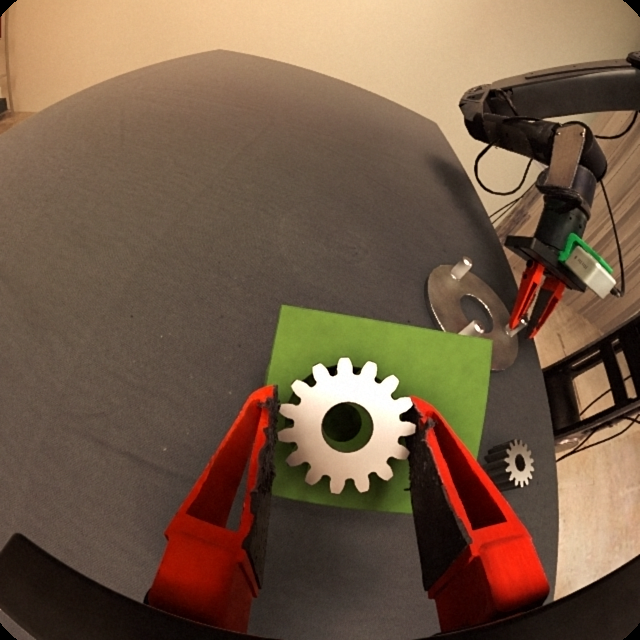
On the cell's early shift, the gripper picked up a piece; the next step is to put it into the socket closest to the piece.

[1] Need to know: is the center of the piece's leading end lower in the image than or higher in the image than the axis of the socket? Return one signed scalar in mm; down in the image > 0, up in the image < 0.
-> 0

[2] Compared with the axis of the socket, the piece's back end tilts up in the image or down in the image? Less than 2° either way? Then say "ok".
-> up

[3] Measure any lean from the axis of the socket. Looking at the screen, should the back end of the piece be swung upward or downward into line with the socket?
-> downward
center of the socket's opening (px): (341, 420)
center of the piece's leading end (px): (341, 422)
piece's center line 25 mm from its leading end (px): (347, 427)
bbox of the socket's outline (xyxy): [284, 364, 397, 474]
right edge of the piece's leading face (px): (396, 420)
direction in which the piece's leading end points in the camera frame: [0.01, 0.28, 0.96]

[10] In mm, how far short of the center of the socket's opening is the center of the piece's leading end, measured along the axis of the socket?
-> Unclear when looking along the axis: roughly 0 to 4 mm. A side view would help.
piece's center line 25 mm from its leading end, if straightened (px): (345, 433)
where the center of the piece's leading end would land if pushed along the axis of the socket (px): (341, 421)
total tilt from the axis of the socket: 4°
